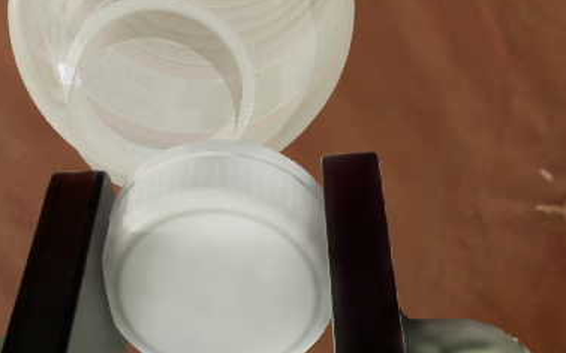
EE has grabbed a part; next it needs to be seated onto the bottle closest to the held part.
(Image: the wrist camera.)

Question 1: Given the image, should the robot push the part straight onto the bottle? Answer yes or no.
No. Swing the part's back end 4.1 deg nearer to the camera, pivoting on its leading end. Move the part 12.7 mm to the left and 3.1 mm nearer to the camera. Then push it straight on.
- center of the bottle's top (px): [150, 118]
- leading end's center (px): [222, 237]
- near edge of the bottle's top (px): [164, 38]
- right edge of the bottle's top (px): [234, 135]
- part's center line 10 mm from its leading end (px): [217, 286]
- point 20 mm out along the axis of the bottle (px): [131, 182]
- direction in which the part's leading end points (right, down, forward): [0.09, -0.53, 0.84]
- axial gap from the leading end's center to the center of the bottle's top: 23.8 mm
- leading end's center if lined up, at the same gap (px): [127, 196]
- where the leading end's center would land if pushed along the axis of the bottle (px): [232, 154]
